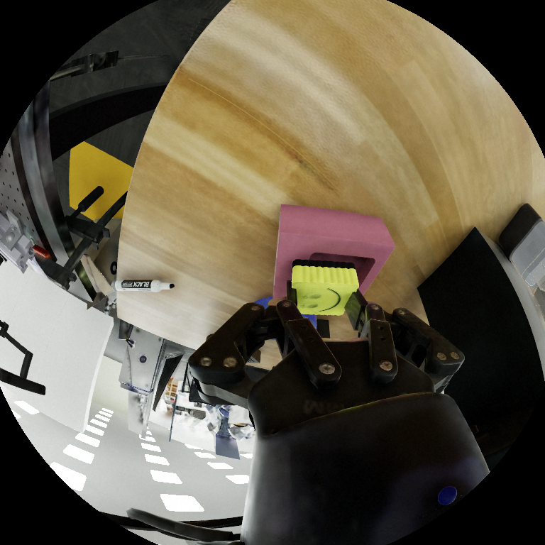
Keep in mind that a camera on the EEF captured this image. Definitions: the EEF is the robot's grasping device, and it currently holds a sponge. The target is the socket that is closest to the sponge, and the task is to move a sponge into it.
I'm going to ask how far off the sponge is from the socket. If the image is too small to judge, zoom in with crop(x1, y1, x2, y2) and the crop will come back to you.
crop(210, 160, 420, 370)
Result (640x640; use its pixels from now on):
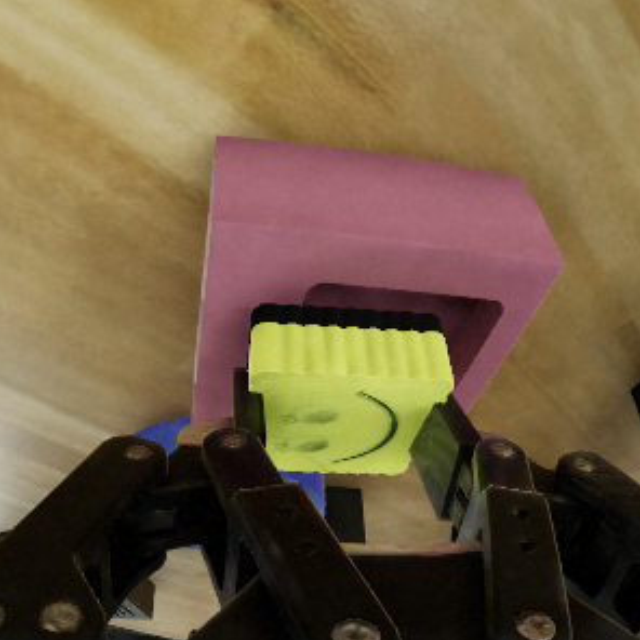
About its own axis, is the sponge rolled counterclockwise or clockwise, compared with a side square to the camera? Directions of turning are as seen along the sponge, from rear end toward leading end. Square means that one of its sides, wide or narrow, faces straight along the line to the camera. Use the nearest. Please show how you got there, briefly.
Across its leading end, its midline runs from (246, 361) to (419, 370)
Square to the camera, that would run from (247, 373) to (422, 358)
So it's rolled about 12° clockwise
So: clockwise
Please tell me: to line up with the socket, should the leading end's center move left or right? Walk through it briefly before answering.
Leading end at (334, 366), socket at (384, 358)
Gap along the axis ≈ 1.4 mm
Pushed straight in, it lands at (334, 362)
Its miss has a component of 50.0 px left
Scale that way ≈ 3.46 px/mm
Offset = 50.0 / 3.46 = 14.5 mm
So: right
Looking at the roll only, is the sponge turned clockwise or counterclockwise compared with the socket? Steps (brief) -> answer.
Across its leading end, its midline runs from (246, 361) to (419, 370)
Matched to the socket, that would run from (246, 357) to (417, 373)
So it's rolled about 4° counterclockwise
So: counterclockwise
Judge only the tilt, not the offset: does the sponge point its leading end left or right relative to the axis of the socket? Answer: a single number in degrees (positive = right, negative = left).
+1
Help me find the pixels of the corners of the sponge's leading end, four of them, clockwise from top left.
(252, 300), (444, 312), (397, 416), (241, 409)
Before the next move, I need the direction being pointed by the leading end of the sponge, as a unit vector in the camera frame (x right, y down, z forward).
[0.08, -0.78, 0.62]
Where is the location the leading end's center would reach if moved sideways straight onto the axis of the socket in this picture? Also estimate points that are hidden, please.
(385, 362)
